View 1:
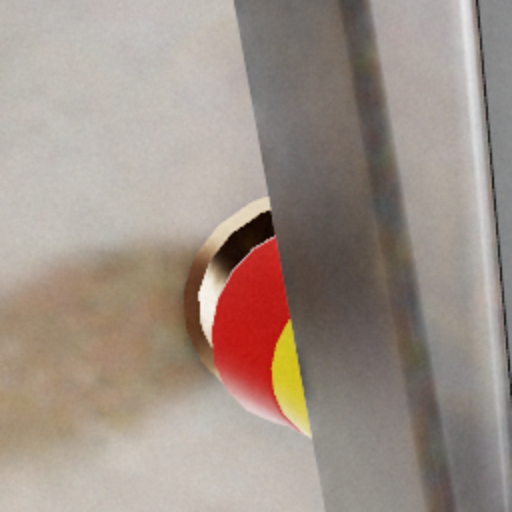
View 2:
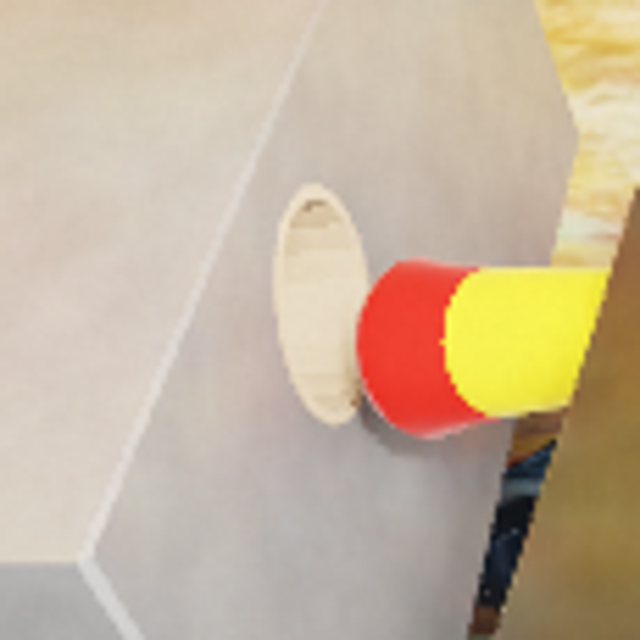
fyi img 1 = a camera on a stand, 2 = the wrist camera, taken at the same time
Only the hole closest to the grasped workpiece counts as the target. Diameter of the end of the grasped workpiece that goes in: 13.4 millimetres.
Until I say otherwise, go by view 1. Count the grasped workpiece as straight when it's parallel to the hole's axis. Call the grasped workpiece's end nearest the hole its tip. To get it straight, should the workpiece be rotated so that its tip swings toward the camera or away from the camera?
Toward the camera

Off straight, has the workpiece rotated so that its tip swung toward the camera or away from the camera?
Away from the camera

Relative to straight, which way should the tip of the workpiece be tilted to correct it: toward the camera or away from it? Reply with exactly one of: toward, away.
toward

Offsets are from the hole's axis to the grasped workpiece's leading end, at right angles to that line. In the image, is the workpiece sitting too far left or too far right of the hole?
Left

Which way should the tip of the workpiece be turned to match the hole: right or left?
Right

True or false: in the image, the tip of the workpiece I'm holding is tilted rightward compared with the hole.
False

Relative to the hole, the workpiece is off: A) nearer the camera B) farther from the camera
A

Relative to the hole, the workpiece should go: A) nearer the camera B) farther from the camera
B
